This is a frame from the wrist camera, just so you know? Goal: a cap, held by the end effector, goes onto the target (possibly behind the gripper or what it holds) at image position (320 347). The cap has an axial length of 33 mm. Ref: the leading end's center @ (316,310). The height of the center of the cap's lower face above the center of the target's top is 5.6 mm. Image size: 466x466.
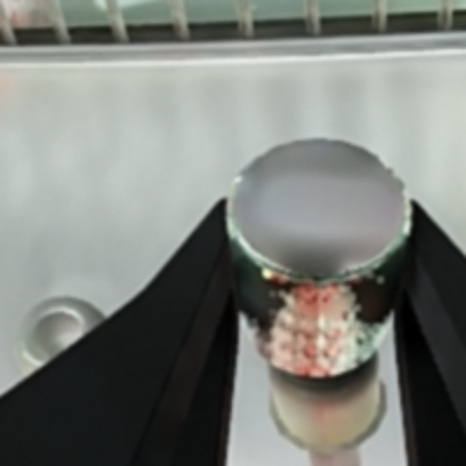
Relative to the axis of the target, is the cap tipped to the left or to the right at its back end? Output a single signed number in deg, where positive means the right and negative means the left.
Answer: 4
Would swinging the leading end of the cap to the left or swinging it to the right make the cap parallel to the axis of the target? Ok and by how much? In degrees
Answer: right, 4°
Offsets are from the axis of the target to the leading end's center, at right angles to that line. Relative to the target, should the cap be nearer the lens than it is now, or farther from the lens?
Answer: Nearer
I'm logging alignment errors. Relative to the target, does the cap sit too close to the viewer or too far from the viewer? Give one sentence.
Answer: It sits too far from the viewer.
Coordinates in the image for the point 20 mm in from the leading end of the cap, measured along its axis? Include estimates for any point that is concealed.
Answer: (317,250)
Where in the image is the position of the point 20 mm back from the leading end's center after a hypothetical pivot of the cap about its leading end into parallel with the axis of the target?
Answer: (308,248)
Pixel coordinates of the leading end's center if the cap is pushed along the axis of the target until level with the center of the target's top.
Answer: (317,324)
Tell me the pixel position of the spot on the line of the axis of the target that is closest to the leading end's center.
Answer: (319,334)
